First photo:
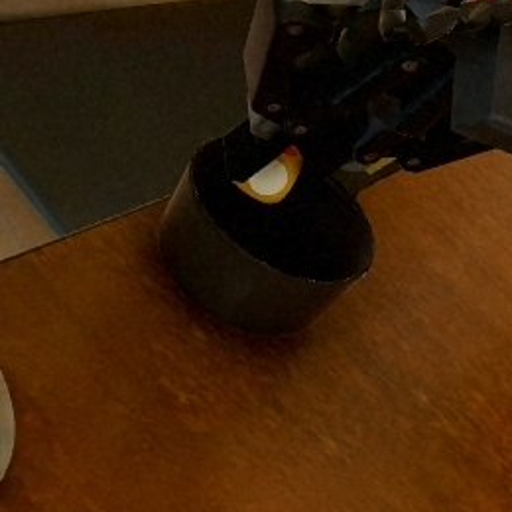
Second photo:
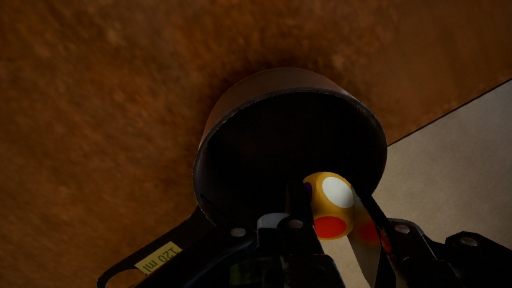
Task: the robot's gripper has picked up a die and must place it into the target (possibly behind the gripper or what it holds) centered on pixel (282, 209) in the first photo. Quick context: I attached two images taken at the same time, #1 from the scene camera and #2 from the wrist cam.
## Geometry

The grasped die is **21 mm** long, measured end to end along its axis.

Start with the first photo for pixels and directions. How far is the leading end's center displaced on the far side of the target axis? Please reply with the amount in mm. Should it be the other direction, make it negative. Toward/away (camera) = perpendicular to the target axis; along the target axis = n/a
-4.3

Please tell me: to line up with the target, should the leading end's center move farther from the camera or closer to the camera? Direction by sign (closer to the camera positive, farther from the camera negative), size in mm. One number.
-4.3

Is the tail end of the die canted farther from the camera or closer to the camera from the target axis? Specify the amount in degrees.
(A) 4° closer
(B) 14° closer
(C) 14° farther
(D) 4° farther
C

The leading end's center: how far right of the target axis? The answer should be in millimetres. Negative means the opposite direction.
-14.4

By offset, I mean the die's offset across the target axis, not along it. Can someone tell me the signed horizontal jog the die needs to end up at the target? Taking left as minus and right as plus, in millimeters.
+14.4 mm
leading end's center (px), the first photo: (252, 188)
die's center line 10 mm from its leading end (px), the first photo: (265, 168)
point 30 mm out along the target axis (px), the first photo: (321, 156)
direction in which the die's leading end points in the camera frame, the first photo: [-0.56, 0.78, 0.27]
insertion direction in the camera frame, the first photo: [-0.56, 0.67, 0.49]
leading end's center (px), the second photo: (322, 186)
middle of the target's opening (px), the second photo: (291, 174)
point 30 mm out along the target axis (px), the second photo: (305, 221)
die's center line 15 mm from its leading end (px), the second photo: (326, 214)
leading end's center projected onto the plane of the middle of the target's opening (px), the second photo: (321, 183)
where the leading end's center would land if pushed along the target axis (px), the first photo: (249, 192)

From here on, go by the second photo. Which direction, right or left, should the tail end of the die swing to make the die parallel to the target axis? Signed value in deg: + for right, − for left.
11
